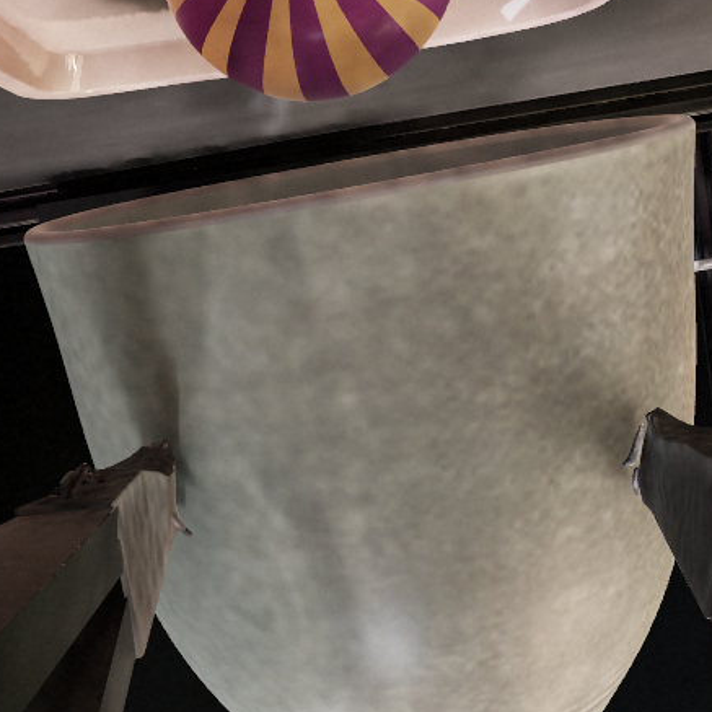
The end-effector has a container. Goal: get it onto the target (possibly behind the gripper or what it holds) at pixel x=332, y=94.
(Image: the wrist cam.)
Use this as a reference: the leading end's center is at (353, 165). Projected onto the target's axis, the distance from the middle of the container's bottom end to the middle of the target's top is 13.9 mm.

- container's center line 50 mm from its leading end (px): (391, 412)
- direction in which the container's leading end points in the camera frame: [-0.16, -0.96, -0.21]
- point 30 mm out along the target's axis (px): (356, 250)
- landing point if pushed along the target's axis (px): (341, 92)
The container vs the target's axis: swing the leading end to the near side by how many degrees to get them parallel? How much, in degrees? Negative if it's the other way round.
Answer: -7
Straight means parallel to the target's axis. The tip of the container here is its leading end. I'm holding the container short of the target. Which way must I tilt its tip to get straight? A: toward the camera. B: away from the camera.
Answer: B
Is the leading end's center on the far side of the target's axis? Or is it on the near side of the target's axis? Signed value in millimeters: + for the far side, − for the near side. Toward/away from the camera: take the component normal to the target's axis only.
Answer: 0.2
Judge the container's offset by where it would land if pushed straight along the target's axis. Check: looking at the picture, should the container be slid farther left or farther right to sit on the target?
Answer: Farther left
